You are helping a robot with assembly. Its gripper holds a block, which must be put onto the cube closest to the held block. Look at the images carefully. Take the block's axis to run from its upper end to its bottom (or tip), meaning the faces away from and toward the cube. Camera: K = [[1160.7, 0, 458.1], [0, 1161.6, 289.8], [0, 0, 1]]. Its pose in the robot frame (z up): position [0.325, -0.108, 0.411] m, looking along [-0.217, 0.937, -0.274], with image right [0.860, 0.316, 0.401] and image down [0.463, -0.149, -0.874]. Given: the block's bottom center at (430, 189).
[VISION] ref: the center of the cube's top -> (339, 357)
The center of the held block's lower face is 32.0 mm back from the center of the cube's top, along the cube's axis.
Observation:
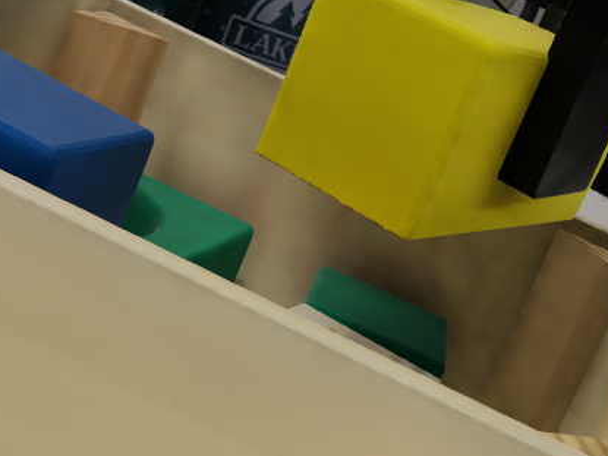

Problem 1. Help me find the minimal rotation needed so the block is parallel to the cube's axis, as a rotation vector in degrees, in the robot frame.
[-2, 1, 0]
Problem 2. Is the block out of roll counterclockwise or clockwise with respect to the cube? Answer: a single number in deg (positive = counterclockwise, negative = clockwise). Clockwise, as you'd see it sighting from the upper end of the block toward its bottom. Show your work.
Across its bottom, its midline runs from (362, 150) to (503, 231)
Matched to the cube, that would run from (355, 151) to (509, 229)
So it's rolled about 9° clockwise
Final answer: -9
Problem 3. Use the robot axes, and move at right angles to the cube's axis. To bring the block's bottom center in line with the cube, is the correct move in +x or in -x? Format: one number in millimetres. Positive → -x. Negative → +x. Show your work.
Move right ≈ -2.7 mm, along [0.96, 0.29, 0.00]
Move away from the camera ≈ -2.5 mm, along [-0.29, 0.96, 0.00]
x: -2.7 × 0.96 + -2.5 × -0.29 = -1.9 mm
Final answer: 1.9
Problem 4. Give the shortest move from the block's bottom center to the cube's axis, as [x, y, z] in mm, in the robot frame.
[-1.9, -3.2, 0.0]
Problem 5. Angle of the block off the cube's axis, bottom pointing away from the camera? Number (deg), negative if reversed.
2
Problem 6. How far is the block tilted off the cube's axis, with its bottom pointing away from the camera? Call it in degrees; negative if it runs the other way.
2
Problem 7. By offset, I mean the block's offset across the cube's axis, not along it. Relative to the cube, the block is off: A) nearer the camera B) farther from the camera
B
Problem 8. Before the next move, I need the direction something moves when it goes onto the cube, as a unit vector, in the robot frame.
[0.00, 0.00, -1.00]
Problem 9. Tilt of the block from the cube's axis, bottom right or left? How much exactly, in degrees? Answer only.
1° right
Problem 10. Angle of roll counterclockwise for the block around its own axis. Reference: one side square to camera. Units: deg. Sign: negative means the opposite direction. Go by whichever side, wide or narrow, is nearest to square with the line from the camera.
-26
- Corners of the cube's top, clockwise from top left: (217, 331), (303, 300), (448, 381), (382, 426)
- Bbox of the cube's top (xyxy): [217, 300, 448, 426]
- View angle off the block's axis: 76°
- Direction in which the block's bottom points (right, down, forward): [-0.38, 0.87, 0.31]
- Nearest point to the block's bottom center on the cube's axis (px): (413, 185)
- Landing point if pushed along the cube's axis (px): (356, 359)
